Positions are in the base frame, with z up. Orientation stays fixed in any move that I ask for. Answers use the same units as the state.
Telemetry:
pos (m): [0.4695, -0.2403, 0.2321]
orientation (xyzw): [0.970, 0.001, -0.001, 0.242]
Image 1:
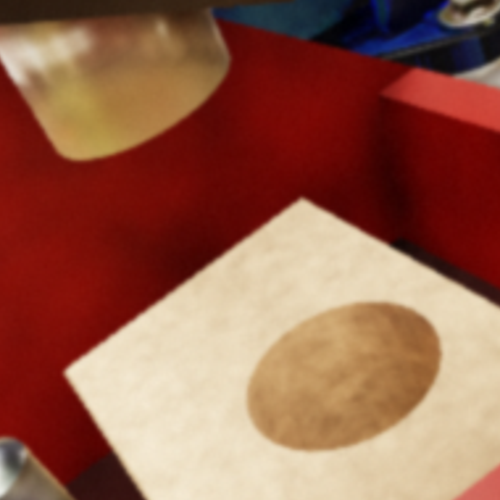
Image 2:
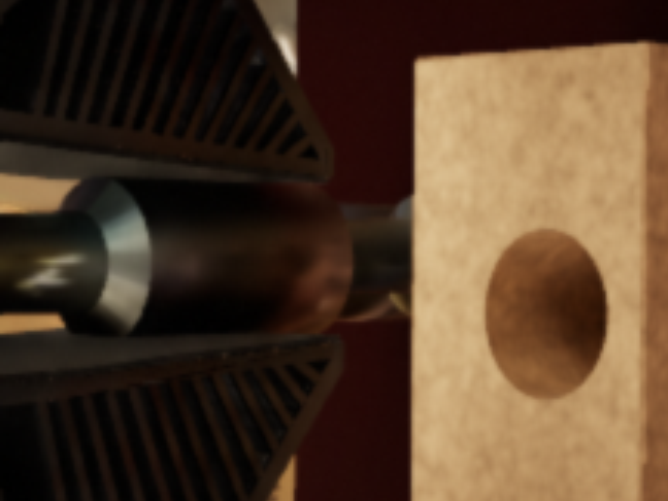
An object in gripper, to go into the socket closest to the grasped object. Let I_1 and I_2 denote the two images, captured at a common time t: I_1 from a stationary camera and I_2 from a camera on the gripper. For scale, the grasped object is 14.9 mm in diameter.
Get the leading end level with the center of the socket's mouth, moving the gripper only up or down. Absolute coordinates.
[0.4695, -0.2403, 0.2024]
